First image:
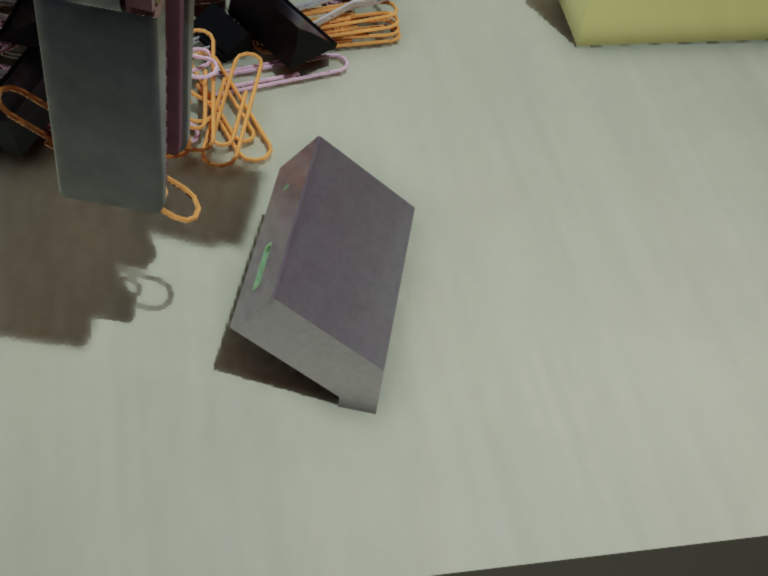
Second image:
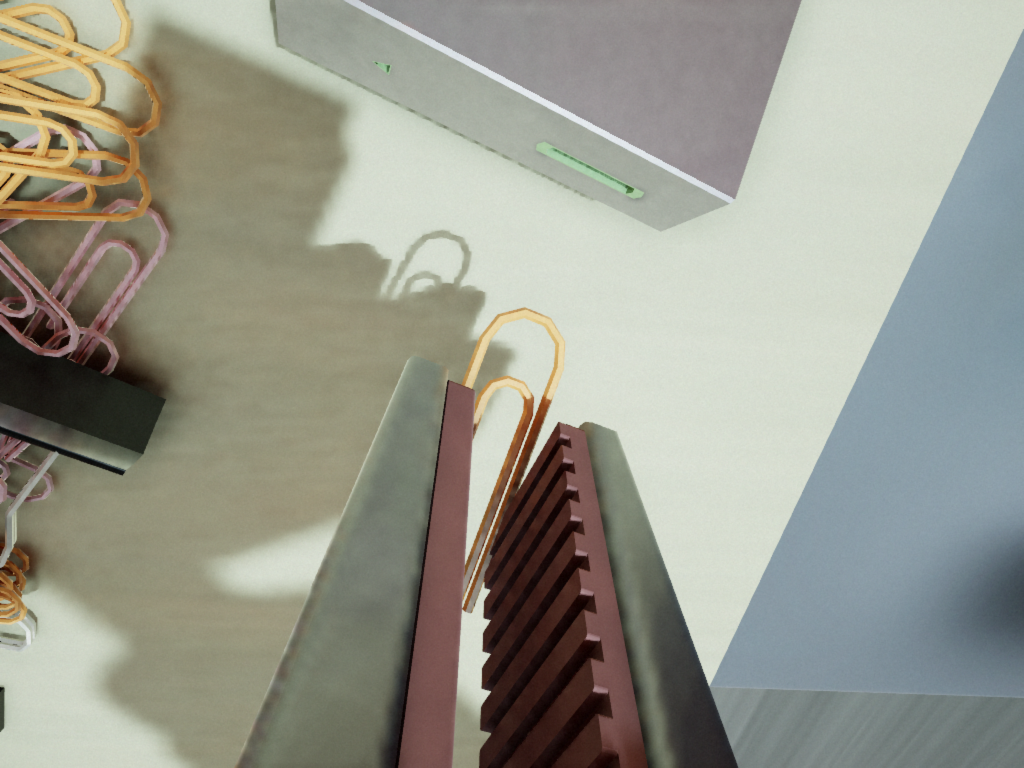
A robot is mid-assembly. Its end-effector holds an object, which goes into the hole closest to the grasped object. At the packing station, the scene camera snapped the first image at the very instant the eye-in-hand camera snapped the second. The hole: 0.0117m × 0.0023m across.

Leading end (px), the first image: [199, 214]
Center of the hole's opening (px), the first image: [262, 265]
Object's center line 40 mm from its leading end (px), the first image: [28, 112]
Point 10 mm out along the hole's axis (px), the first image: [225, 240]
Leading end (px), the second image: [537, 312]
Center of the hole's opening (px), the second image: [590, 171]
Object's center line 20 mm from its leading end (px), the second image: [475, 478]
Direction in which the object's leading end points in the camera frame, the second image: [0.35, -0.94, 0.01]
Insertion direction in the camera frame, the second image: [0.33, -0.94, 0.09]
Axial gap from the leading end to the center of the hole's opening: 1.8 cm
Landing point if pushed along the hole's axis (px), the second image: [590, 164]
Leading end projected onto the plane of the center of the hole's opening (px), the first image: [266, 260]
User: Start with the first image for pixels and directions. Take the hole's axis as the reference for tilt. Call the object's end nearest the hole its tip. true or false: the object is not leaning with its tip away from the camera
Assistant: true
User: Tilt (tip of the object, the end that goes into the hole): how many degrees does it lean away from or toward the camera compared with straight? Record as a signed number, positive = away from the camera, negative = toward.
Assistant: -3°
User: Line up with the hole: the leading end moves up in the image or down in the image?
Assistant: Down
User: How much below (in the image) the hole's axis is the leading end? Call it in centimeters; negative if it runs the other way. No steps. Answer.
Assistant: -0.2
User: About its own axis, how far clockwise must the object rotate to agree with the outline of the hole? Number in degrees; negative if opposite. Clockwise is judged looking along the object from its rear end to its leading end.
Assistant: 4
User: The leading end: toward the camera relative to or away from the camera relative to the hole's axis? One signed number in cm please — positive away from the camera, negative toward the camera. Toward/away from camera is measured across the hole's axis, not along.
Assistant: -0.1
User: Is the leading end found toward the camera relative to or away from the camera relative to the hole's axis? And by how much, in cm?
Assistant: Toward, 0.1 cm
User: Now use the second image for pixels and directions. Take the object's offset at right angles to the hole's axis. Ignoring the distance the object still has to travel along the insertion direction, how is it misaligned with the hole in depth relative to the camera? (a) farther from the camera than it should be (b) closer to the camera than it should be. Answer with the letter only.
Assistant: b
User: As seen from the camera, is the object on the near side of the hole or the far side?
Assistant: near
